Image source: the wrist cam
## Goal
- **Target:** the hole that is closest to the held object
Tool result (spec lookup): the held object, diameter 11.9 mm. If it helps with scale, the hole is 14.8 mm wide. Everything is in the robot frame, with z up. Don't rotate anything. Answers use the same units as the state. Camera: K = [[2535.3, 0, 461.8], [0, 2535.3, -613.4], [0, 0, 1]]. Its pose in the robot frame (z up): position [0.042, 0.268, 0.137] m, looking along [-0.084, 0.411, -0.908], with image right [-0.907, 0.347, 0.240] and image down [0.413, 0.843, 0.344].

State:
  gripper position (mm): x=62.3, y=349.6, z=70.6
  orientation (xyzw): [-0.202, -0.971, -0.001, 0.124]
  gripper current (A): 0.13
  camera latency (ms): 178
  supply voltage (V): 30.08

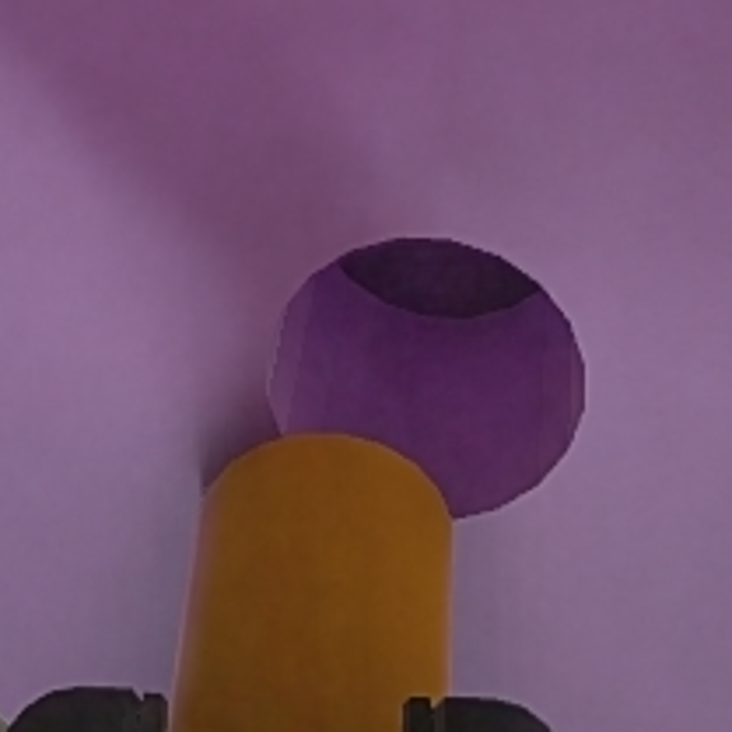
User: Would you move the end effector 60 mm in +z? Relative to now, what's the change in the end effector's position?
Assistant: x=0.0, y=0.0, z=60.0
